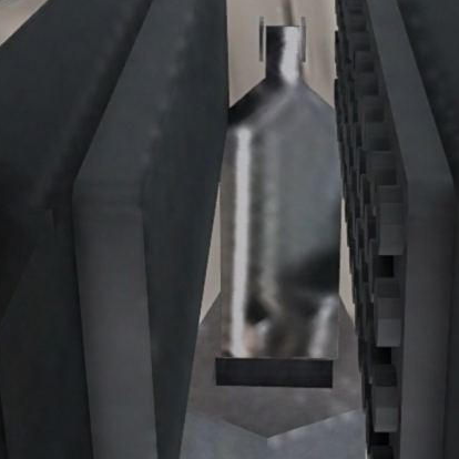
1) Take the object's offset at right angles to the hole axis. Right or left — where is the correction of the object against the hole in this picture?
Left
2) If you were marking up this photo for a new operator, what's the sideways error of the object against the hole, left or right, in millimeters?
Right, 0.7 mm
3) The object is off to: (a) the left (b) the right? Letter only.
b
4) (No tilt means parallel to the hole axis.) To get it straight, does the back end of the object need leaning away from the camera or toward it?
Toward the camera
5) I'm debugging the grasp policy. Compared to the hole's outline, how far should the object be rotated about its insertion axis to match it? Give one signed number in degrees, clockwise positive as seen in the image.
3°
